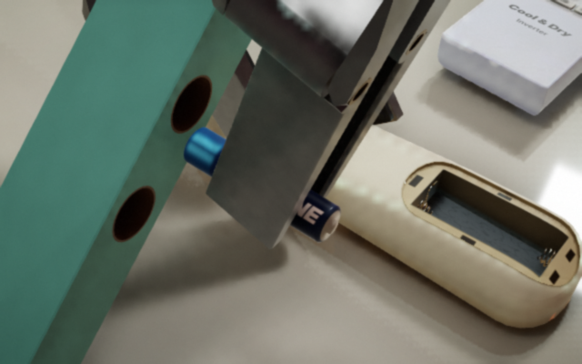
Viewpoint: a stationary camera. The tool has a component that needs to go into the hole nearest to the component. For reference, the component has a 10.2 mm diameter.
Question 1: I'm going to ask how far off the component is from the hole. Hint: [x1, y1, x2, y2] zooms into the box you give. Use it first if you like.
[70, 50, 250, 230]
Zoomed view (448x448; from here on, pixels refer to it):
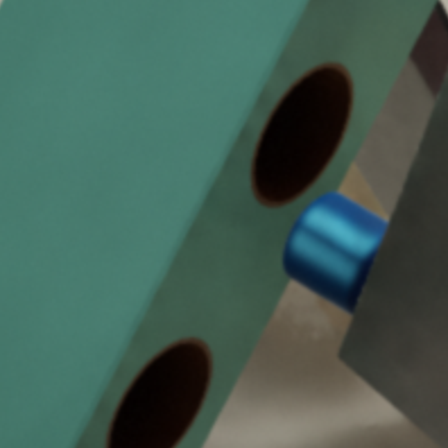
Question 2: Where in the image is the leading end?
(310, 232)
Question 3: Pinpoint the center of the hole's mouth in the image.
(303, 135)
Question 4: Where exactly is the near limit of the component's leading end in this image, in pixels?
(290, 222)
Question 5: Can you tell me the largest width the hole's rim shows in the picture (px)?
149
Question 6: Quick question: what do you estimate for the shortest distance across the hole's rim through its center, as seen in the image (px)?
71
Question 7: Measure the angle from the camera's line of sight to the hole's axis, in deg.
62
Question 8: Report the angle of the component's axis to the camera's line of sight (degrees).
63
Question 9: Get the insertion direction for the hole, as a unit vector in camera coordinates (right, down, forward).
[-0.81, -0.46, 0.36]
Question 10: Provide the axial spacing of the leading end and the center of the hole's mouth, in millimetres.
8.4
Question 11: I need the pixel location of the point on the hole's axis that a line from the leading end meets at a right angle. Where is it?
(364, 170)
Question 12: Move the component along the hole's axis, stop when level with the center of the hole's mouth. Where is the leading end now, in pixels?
(248, 196)
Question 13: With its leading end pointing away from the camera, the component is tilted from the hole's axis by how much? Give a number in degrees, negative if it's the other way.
0
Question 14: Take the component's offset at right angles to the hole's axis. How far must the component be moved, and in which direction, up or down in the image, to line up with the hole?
8.5 mm up
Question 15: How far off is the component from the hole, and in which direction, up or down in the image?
8.5 mm down
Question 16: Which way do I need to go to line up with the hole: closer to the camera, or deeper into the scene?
Deeper into the scene.
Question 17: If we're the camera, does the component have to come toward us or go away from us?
away from us
